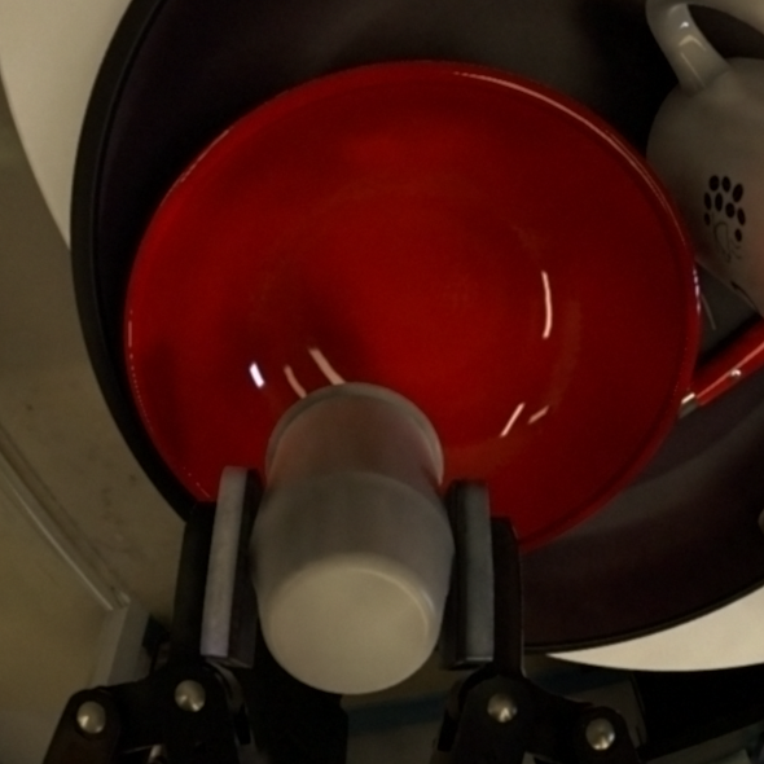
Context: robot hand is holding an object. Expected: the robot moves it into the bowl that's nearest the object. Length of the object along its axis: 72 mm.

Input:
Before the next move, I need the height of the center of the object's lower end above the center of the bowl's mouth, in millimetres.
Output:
14.8

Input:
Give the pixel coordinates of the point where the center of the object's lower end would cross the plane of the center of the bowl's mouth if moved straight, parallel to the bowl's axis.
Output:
(354, 433)

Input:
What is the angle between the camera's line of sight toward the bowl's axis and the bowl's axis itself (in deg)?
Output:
31

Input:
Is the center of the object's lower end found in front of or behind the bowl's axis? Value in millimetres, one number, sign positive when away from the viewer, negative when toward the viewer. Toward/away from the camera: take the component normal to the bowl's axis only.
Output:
16.4

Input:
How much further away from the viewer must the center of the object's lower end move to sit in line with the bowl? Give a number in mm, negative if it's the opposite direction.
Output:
-16.4

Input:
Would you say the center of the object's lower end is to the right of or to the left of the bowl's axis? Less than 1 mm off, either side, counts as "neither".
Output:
Left

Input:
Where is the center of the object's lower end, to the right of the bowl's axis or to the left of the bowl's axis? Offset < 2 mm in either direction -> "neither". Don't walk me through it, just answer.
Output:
Left

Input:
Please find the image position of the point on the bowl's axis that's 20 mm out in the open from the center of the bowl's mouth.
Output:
(428, 422)

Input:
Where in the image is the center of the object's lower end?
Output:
(354, 466)

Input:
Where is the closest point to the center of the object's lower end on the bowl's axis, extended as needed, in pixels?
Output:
(427, 410)

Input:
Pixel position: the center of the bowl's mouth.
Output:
(422, 380)

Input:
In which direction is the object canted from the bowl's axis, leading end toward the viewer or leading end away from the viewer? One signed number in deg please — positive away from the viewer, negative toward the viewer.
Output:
17

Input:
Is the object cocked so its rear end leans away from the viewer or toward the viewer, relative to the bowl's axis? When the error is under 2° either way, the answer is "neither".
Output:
Toward

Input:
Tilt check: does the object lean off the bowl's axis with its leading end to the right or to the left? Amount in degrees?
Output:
2° left

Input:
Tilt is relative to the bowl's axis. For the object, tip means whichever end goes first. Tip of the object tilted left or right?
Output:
Left
